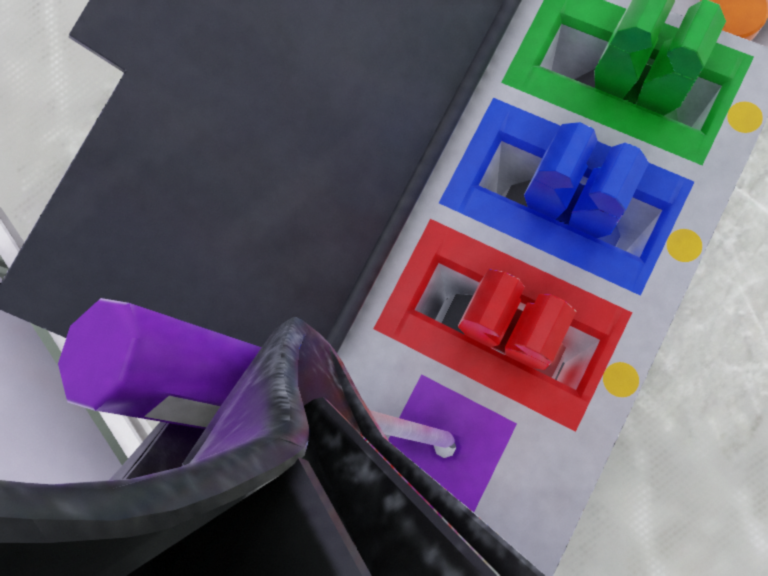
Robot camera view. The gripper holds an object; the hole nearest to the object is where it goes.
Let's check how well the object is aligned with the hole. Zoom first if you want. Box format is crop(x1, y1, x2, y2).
crop(390, 400, 490, 500)
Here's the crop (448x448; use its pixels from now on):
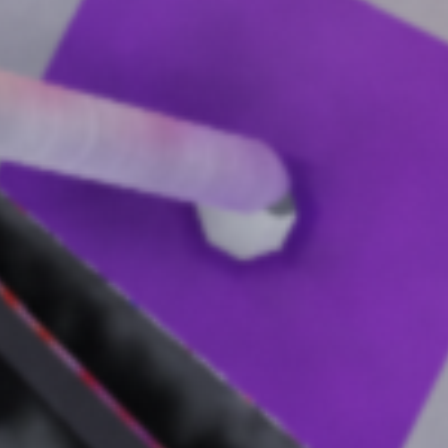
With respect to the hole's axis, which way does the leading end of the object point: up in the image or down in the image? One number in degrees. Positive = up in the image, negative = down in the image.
-7
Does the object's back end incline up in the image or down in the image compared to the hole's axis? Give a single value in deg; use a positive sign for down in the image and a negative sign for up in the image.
-7
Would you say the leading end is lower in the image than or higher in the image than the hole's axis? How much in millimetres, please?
higher, 2.0 mm
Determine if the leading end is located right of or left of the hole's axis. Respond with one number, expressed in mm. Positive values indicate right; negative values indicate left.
2.2
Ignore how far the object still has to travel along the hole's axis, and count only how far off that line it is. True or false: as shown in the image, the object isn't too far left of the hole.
True
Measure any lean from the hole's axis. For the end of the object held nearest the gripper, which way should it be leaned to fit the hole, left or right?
right
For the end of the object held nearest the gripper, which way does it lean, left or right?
left
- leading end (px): (272, 182)
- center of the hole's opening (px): (244, 209)
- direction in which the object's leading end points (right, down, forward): [0.49, 0.28, 0.82]
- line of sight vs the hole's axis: 3 deg
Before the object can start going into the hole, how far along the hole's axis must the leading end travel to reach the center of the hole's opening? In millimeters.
Hard to tell from nearly end-on: probably 0 to 20 mm. A look from the side would settle it.
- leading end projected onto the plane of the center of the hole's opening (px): (274, 181)
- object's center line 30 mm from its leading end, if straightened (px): (255, 196)
